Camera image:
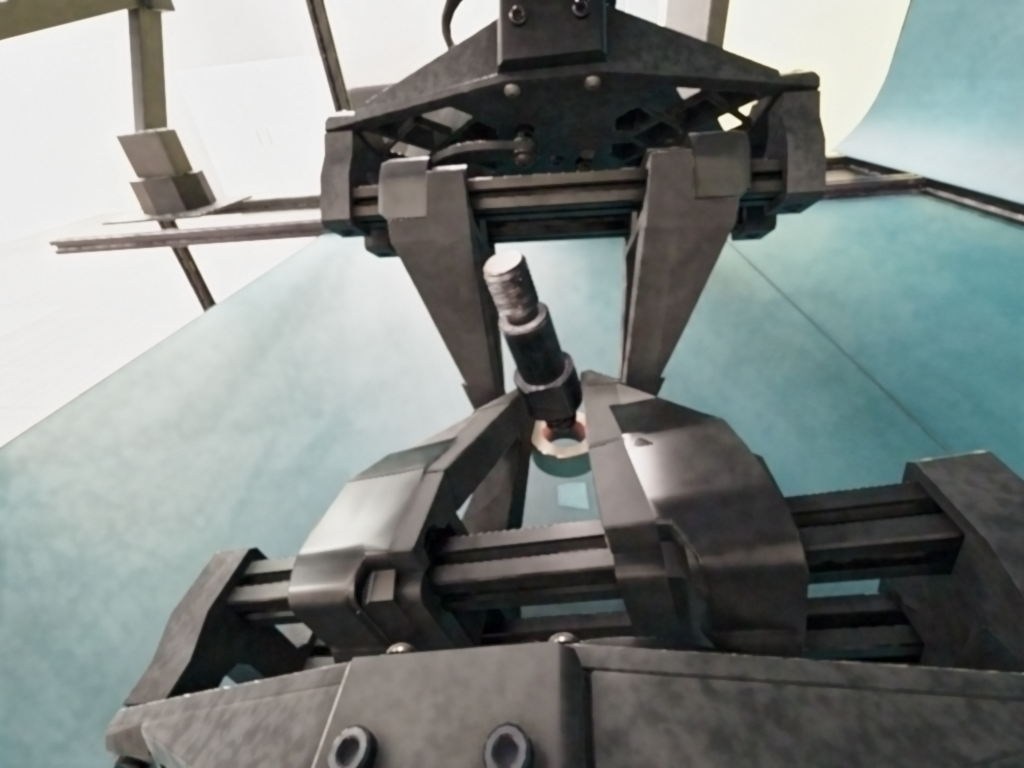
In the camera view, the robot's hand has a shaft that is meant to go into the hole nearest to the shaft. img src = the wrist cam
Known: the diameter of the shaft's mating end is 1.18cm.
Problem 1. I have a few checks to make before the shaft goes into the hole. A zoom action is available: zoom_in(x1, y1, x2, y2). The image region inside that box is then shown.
zoom_in(470, 290, 660, 480)
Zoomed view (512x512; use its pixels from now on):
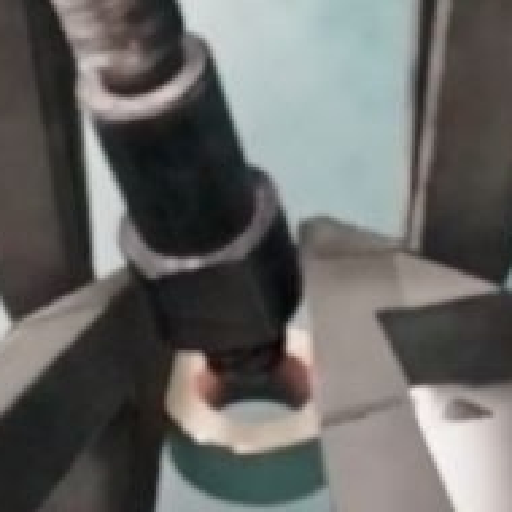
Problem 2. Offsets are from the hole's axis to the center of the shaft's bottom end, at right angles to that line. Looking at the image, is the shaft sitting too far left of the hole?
Yes
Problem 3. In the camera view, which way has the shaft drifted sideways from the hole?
To the left
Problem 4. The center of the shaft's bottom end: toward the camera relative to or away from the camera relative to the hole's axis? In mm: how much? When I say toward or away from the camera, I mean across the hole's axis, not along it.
3 mm away
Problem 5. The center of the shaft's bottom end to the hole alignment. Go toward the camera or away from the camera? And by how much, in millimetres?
3 mm toward
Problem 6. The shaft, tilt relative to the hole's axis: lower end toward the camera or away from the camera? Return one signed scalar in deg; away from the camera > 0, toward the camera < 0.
12
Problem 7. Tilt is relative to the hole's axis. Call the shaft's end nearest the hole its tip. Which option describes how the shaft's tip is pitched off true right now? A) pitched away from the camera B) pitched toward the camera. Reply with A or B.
A
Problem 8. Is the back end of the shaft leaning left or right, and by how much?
Left, 12°
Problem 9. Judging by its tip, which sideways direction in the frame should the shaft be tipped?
Left
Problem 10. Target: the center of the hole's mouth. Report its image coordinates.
(255, 382)
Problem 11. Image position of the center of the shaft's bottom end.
(247, 352)
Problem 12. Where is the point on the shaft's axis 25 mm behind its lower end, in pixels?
(198, 223)
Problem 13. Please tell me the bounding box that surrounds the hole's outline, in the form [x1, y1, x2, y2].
[197, 345, 314, 422]
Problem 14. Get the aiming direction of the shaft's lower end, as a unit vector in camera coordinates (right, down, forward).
[0.30, 0.67, 0.68]
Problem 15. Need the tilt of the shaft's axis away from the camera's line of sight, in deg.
41
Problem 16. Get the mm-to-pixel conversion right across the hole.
7.7
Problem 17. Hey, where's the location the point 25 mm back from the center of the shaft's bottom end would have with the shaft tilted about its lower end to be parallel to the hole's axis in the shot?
(241, 192)
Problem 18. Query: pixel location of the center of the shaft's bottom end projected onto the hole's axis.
(255, 369)
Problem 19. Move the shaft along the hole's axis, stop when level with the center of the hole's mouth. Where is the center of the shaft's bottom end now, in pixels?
(247, 365)
